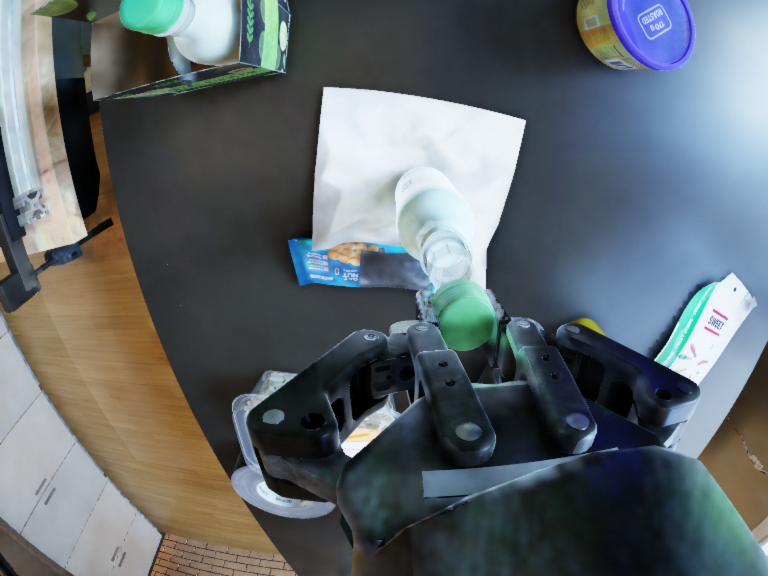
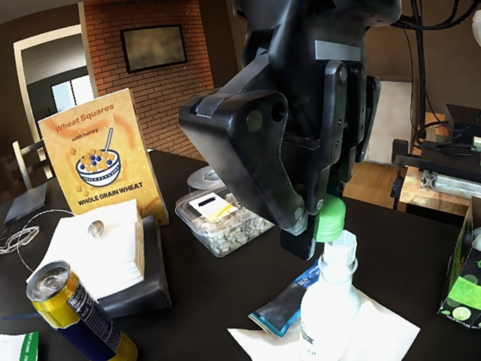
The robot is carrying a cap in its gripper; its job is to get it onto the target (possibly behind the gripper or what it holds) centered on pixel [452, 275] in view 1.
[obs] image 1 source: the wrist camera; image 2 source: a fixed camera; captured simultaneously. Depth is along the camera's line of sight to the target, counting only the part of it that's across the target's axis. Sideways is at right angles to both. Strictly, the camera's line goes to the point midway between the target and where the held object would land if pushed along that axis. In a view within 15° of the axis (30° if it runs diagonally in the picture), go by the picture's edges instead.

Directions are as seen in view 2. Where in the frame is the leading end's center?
(321, 227)
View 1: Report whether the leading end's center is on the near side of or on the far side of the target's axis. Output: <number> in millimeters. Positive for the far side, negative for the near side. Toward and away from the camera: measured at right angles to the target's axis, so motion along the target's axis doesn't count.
12
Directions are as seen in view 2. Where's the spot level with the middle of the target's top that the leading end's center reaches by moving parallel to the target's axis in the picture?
(321, 235)
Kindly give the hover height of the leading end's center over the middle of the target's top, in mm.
6 mm
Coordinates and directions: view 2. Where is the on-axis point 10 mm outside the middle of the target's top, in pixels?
(342, 226)
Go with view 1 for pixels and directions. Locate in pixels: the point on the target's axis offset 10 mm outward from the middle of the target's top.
(456, 285)
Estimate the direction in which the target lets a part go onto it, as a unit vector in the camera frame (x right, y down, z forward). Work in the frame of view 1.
[0.02, -0.47, 0.88]
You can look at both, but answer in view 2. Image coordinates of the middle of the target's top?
(340, 239)
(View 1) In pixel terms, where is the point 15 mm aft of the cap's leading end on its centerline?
(465, 322)
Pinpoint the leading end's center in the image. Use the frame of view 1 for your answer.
(459, 306)
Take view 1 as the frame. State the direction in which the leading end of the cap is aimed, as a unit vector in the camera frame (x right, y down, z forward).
[0.01, -0.40, 0.92]
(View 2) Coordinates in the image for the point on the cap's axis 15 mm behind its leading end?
(323, 207)
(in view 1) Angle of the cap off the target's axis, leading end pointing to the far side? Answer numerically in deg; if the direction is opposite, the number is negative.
4
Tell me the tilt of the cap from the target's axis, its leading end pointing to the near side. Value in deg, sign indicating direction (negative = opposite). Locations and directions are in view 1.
-4
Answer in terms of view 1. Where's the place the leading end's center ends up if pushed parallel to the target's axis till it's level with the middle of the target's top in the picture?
(456, 299)
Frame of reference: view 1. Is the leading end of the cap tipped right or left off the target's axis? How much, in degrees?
Left, 2°
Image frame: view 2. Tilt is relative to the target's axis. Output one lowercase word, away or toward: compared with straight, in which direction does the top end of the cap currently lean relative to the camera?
toward
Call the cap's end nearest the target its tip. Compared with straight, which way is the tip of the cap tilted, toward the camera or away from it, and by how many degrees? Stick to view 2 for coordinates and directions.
Away from the camera, 2°
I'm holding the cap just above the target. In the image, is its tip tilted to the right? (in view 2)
No
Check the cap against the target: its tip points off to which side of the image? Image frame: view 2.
Left
